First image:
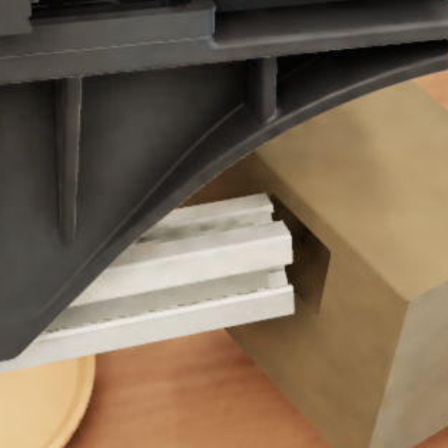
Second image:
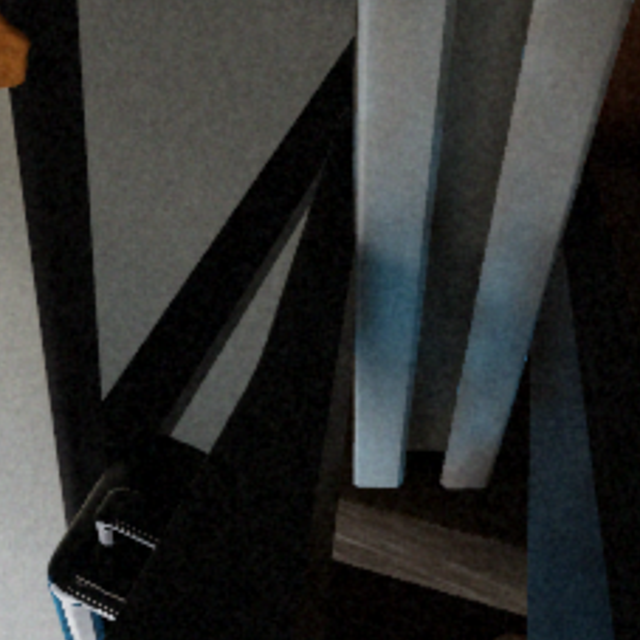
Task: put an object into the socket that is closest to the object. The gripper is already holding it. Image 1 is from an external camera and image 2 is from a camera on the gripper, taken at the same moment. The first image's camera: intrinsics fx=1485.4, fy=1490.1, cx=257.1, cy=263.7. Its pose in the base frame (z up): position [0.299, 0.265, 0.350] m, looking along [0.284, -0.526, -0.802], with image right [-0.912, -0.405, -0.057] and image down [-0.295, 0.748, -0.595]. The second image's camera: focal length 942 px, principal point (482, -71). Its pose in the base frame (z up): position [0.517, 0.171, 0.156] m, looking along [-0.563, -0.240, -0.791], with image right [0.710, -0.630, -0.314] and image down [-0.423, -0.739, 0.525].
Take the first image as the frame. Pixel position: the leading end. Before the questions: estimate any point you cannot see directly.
(278, 252)

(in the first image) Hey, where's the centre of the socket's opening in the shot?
(294, 254)

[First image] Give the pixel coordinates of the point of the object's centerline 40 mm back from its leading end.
(107, 285)

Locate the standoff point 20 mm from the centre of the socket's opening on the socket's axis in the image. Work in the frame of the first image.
(225, 288)

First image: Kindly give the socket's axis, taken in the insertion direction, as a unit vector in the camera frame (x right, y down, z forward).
[0.79, -0.39, 0.48]

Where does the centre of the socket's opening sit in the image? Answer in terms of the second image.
(447, 401)

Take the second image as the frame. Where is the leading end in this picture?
(423, 414)

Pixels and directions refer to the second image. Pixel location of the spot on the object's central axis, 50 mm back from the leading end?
(444, 261)

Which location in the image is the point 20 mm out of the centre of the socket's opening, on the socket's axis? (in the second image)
(409, 347)

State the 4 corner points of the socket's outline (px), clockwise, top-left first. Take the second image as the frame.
(409, 327), (525, 347), (490, 488), (365, 458)

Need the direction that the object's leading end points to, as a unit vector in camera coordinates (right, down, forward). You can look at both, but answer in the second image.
[-0.09, 0.73, 0.68]

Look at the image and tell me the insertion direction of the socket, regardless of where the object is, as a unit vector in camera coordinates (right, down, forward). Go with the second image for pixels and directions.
[0.27, 0.73, 0.63]

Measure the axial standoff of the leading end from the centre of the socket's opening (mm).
6.0 mm

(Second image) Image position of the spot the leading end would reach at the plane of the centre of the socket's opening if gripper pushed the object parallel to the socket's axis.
(434, 429)

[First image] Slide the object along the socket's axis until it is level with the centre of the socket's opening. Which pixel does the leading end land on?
(299, 242)

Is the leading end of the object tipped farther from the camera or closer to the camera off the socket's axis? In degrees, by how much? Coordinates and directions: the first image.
Closer, 15°

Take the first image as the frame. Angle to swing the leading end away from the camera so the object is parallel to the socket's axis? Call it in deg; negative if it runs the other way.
15

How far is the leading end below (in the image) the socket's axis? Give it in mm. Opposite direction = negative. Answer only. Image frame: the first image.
-1.9

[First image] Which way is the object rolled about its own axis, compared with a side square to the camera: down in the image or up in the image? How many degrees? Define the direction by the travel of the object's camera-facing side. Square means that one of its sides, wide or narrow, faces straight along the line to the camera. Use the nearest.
Down, 33°

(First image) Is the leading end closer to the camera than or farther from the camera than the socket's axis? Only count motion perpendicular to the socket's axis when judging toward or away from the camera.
Closer

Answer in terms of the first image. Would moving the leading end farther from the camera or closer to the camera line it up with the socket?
Farther

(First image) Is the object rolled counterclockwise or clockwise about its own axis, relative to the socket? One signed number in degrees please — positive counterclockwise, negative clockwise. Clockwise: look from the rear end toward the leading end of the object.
18

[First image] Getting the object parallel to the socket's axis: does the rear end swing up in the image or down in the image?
Down

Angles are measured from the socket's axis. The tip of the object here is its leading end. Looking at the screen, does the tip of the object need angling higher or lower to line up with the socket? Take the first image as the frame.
Higher
